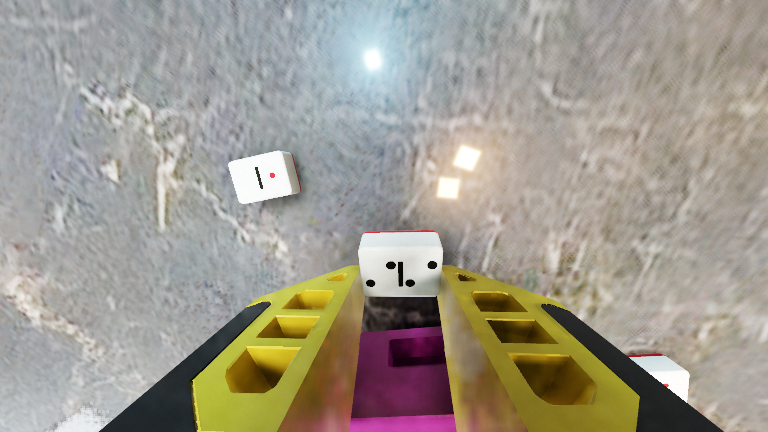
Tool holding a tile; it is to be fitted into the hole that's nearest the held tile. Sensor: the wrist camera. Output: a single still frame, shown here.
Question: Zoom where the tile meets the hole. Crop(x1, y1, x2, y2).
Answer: crop(300, 220, 490, 410)
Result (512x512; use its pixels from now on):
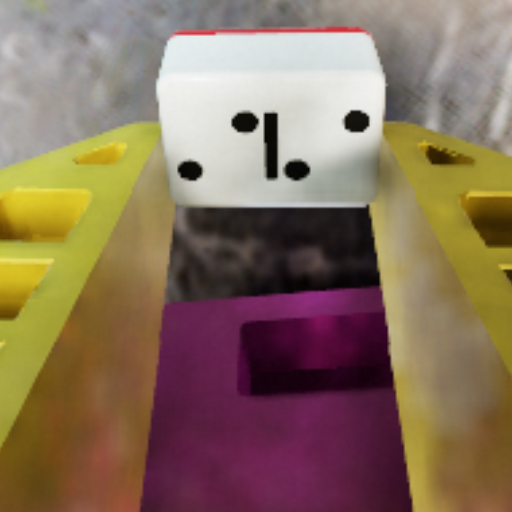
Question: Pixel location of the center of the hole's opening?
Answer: (326, 351)
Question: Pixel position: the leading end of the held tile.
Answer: (271, 177)
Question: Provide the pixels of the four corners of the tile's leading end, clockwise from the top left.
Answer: (180, 148), (363, 147), (377, 210), (169, 210)
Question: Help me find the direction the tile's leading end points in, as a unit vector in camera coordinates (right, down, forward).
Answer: [0.05, 0.91, 0.42]
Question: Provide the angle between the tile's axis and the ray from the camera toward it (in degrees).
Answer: 49°
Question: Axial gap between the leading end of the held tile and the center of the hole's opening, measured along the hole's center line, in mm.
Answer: 36.3 mm
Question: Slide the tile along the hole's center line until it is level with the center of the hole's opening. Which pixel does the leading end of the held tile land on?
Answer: (301, 352)
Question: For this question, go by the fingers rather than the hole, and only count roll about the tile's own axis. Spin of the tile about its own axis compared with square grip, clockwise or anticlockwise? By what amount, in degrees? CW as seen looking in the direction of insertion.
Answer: 0°
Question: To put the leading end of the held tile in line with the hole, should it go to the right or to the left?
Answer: right
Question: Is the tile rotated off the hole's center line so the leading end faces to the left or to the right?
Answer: left
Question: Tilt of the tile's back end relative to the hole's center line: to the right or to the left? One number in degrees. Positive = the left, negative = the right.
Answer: -7
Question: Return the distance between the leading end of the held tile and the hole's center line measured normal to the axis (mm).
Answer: 4.2 mm
